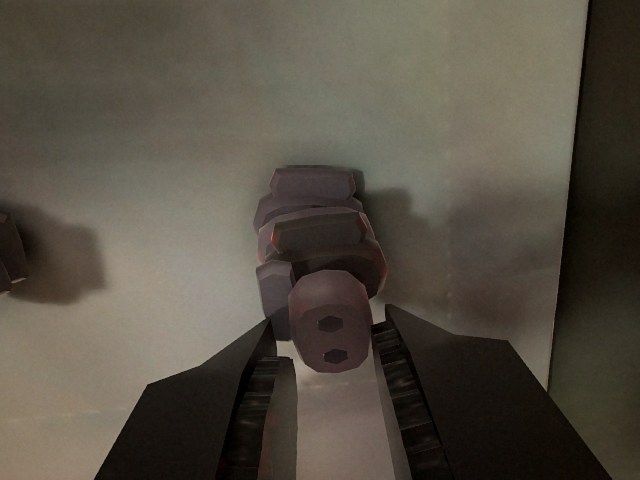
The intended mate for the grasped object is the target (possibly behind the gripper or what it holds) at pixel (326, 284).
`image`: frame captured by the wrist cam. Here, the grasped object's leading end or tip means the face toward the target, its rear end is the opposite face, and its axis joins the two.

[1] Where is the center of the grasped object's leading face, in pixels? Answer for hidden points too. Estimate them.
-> (329, 306)
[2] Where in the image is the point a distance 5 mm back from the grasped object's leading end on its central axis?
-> (332, 330)
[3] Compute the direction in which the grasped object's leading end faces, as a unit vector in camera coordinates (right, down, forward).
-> [-0.07, -0.70, 0.71]
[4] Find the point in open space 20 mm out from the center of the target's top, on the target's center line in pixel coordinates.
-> (335, 365)
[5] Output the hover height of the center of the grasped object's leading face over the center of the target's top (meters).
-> 0.0026 m
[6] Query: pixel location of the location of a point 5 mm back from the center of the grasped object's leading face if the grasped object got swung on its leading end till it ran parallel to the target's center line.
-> (331, 325)
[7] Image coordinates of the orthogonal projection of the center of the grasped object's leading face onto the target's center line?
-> (327, 293)
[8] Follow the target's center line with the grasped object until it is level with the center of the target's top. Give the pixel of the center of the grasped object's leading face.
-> (328, 297)
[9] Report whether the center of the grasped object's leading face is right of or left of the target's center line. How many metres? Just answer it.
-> right, 0.0001 m
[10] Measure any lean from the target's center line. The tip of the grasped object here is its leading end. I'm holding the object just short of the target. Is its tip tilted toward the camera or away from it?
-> Toward the camera.
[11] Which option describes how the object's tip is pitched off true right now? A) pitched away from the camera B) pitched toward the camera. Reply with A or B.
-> B
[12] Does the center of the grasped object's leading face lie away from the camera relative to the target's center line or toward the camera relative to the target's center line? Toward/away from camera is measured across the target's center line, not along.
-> away
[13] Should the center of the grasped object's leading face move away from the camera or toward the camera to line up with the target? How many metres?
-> toward, 0.0029 m
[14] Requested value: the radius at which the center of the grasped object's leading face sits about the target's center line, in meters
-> 0.0029 m
